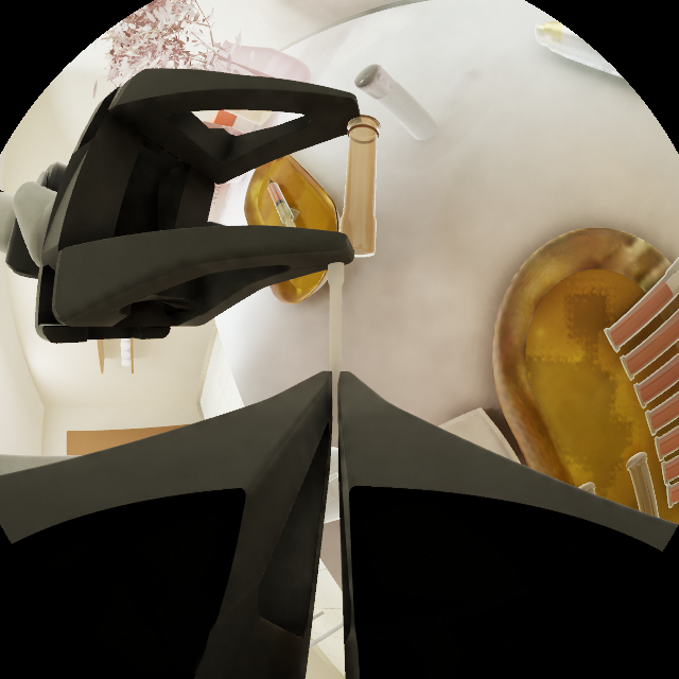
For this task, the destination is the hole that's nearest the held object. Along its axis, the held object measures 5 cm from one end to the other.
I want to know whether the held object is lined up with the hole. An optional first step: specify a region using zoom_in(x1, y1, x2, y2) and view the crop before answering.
zoom_in(250, 200, 430, 380)
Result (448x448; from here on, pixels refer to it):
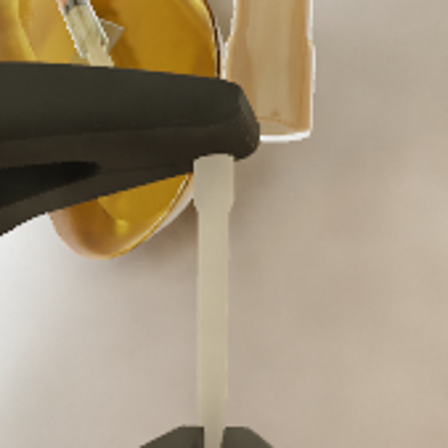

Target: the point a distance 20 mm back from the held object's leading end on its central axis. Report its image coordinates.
(212, 347)

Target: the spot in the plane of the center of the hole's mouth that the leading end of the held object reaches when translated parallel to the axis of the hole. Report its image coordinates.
(214, 126)

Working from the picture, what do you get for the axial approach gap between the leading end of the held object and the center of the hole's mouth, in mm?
2.7

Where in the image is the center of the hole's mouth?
(265, 127)

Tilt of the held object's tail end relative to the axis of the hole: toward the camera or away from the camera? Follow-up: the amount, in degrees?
10° away

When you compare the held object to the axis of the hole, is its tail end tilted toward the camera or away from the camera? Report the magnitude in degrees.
10° away

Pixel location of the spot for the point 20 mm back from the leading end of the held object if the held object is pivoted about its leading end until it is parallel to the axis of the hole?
(208, 352)

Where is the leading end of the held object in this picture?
(214, 152)

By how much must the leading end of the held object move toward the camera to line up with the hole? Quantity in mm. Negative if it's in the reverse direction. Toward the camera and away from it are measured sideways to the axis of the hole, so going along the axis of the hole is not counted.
0.1

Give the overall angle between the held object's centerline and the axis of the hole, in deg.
10

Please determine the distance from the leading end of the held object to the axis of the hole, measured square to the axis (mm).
5.0
